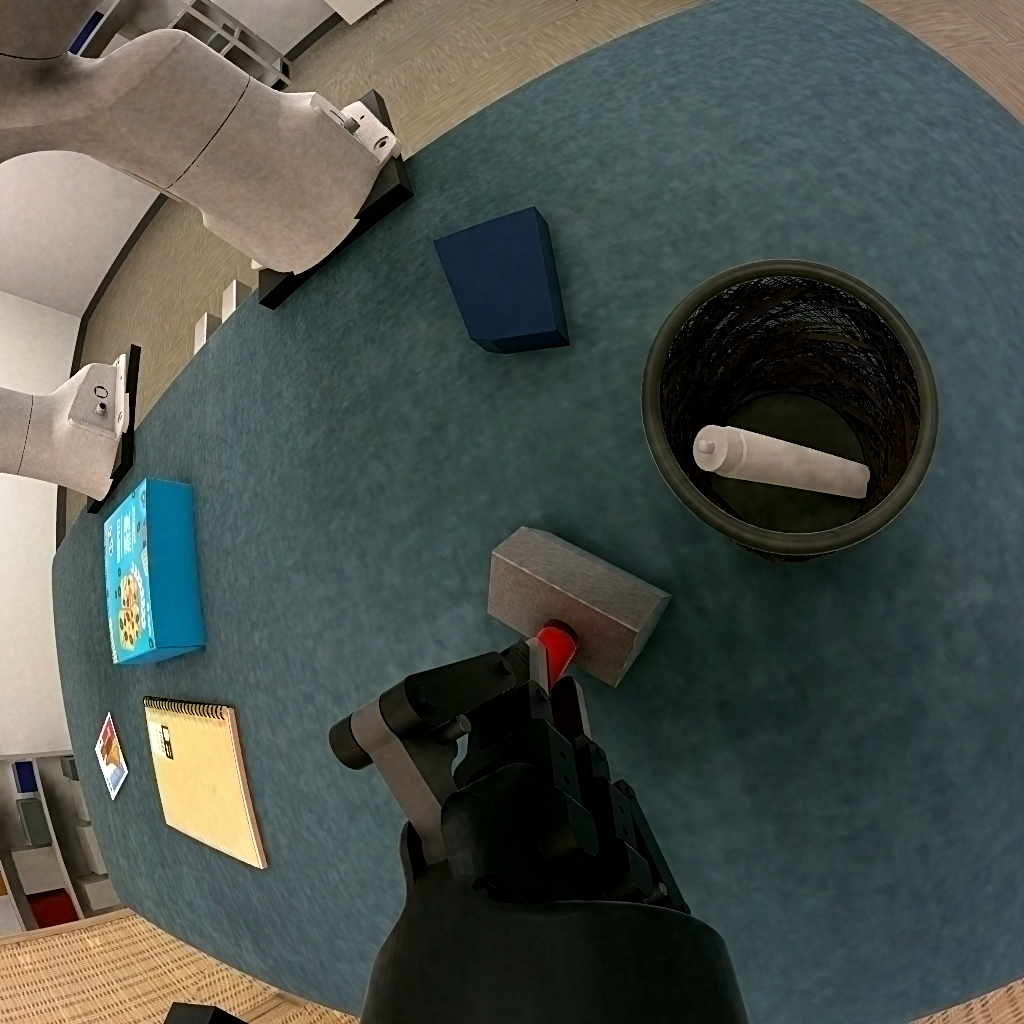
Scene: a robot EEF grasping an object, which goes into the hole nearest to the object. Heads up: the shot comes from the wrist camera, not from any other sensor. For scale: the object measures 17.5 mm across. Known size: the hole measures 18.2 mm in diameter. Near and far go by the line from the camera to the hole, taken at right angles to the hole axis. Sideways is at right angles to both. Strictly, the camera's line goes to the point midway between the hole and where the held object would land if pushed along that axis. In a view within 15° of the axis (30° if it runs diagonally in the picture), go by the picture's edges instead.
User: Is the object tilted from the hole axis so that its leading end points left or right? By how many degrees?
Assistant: left, 6°
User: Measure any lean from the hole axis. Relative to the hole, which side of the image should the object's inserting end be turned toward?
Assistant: Right
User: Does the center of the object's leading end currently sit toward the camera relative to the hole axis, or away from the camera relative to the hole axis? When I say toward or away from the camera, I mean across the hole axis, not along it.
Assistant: away
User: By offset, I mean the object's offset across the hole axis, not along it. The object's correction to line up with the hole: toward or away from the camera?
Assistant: Toward
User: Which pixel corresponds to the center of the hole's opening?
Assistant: (561, 635)
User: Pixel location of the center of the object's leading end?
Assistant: (558, 640)
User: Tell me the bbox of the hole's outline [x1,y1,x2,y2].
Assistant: [543, 618, 579, 651]
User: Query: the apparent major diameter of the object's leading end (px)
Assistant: 40 px
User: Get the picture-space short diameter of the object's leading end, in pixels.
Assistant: 24 px
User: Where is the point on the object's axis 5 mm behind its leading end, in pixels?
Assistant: (553, 648)
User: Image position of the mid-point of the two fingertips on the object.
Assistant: (538, 683)
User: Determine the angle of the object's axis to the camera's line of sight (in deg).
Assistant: 53°
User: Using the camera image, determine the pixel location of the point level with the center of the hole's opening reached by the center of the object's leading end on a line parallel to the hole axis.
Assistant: (560, 638)
